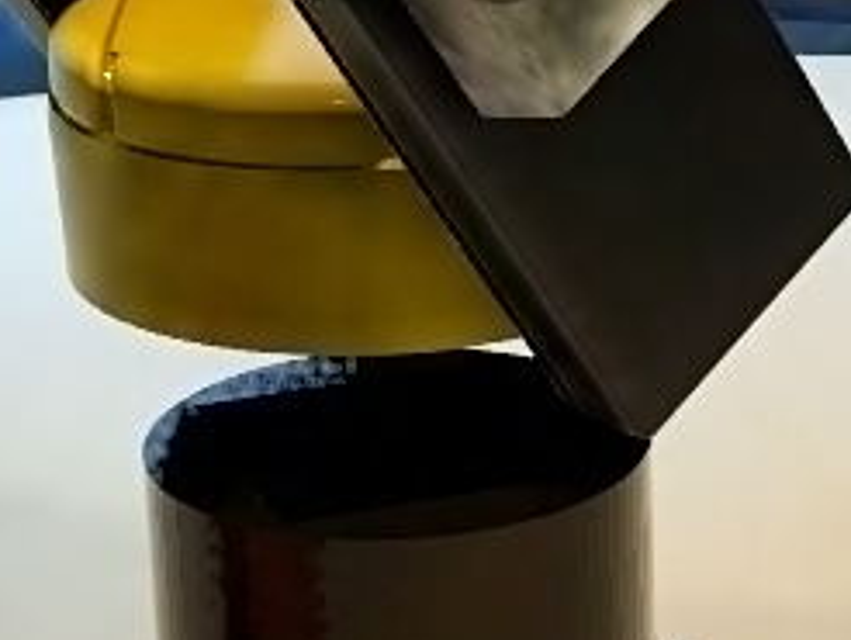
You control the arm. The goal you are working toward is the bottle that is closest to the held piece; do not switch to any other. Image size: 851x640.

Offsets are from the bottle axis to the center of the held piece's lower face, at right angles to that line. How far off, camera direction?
3 mm too far from the camera.
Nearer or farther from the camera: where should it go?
nearer
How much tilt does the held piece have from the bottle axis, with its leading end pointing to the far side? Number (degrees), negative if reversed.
1
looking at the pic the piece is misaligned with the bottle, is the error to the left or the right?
to the left
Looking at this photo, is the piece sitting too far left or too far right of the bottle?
It's sitting too far left.
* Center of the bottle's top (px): [396, 436]
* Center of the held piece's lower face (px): [377, 243]
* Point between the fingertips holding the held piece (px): [499, 219]
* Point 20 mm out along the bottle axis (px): [382, 133]
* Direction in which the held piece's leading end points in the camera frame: [0.05, 0.96, 0.27]
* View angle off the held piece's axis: 71°
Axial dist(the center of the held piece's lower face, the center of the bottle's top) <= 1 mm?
No
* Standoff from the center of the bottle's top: 12 mm
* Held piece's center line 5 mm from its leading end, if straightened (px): [373, 167]
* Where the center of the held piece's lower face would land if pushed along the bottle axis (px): [385, 416]
